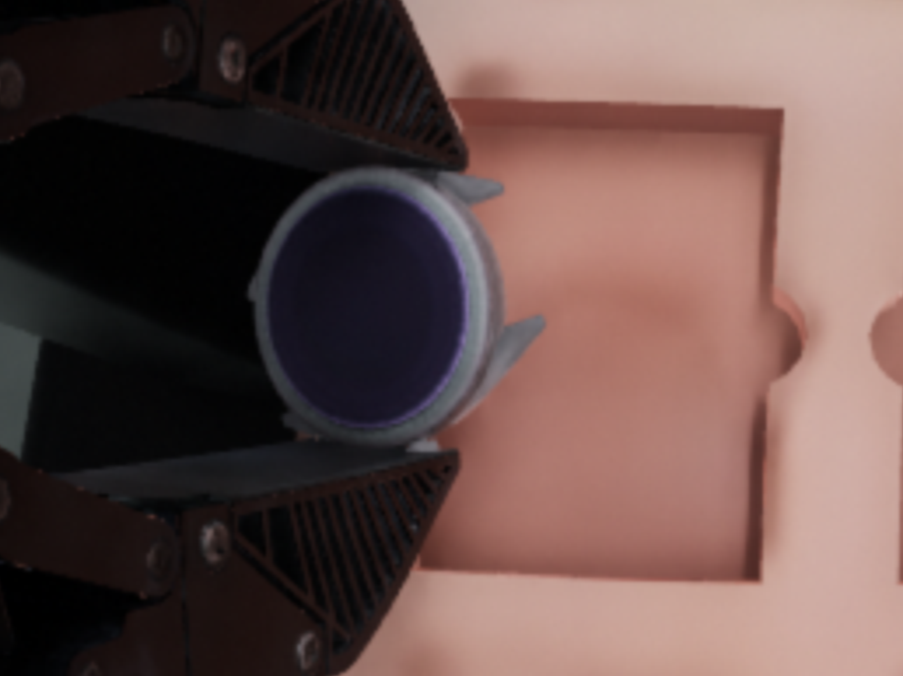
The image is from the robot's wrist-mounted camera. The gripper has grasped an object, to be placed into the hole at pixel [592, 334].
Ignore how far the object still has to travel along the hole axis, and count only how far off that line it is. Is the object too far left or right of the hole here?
left
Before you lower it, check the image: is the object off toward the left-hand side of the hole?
Yes
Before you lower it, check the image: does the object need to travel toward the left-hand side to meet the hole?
No
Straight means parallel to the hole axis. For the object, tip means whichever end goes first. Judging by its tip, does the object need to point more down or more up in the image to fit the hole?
down
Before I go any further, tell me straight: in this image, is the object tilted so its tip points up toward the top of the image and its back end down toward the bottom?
Yes
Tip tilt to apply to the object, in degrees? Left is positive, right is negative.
+14°
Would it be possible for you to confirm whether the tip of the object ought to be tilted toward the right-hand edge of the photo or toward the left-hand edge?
It ought to be tilted toward the left-hand edge.
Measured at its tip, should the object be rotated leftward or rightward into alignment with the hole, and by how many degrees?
Leftward, 14°
